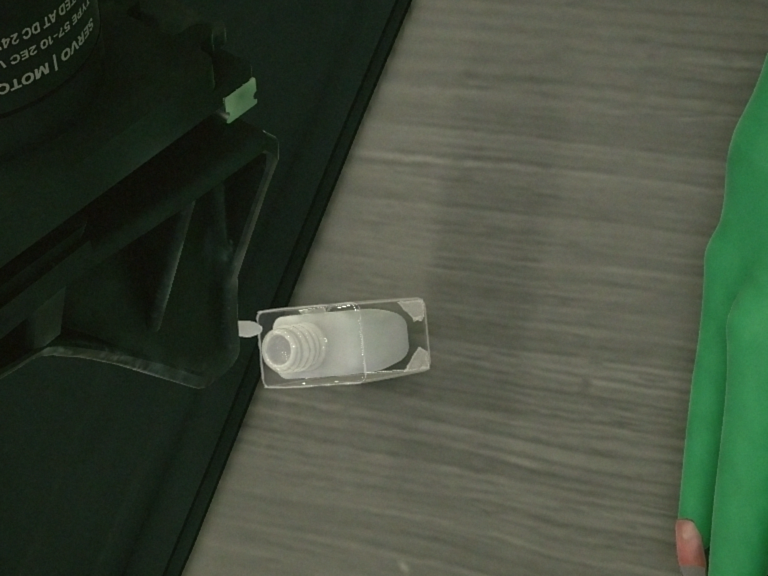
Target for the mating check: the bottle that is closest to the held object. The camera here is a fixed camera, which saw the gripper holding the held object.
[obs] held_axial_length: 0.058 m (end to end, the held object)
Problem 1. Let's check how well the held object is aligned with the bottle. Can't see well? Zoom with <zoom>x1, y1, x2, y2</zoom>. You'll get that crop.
<zoom>180, 290, 310, 420</zoom>
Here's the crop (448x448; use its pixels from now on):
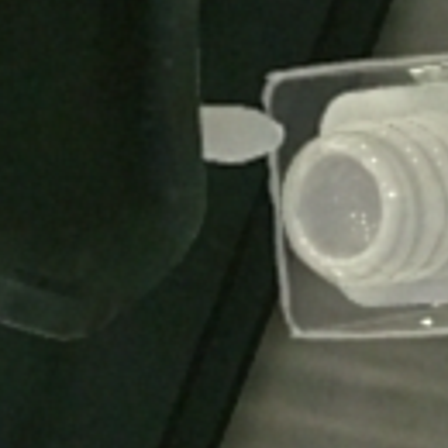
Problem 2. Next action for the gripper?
Swing the held object's tail end 6 deg toward the bottom of the picture, pivoting on its leading end. Shift the held object 5.5 mm toward the bottom of the picture and 4.7 mm to the near side. Then push it straight in.
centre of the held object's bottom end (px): [270, 137]
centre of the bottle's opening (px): [337, 207]
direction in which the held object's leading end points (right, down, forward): [0.54, 0.05, 0.84]
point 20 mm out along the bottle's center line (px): [164, 229]
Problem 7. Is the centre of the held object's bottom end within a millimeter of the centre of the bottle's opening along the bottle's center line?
yes
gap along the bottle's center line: 0.6 mm
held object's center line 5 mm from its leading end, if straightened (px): [227, 141]
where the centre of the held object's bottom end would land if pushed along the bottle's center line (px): [275, 136]
